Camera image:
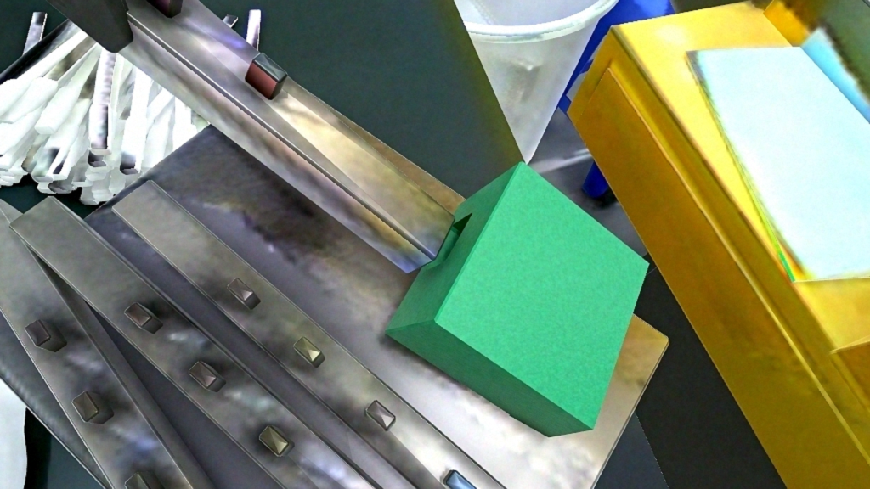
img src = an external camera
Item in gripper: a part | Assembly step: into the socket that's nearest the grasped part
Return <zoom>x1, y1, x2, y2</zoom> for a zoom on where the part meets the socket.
<zoom>260, 30, 540, 310</zoom>
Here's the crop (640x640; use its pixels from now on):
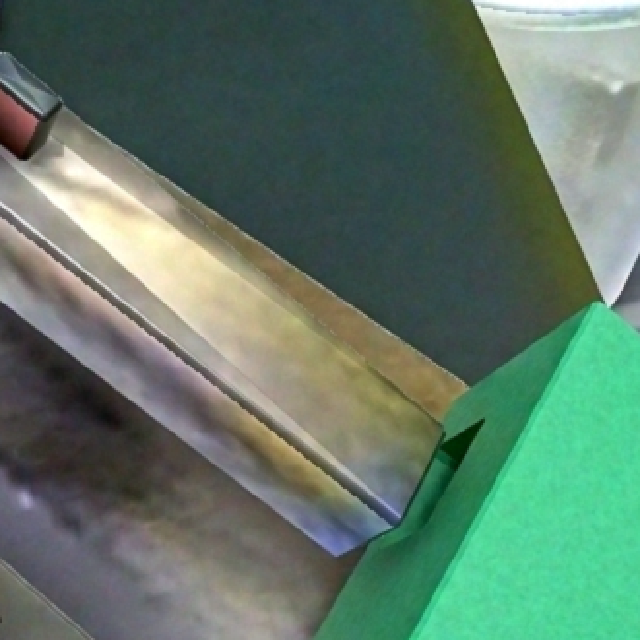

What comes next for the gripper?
Tilt the part's rear end 3 degrees down in the image and 5 degrees away from the camera, pivoting on its leading end. Twist it 11 degrees clockwise, as seen from its rear end. Move the part 3.9 mm up in the image and 3.2 mm away from the camera. Then guide it straight in.
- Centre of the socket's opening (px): (429, 485)
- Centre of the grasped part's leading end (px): (395, 495)
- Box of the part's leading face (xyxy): [338, 427, 453, 563]
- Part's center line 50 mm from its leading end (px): (85, 247)
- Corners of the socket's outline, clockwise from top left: (434, 448), (488, 415), (423, 528), (374, 552)
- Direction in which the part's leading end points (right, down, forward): [0.75, 0.60, 0.29]
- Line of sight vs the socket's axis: 77 degrees
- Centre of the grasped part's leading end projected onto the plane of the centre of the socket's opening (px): (417, 511)
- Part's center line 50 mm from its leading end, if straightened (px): (76, 266)
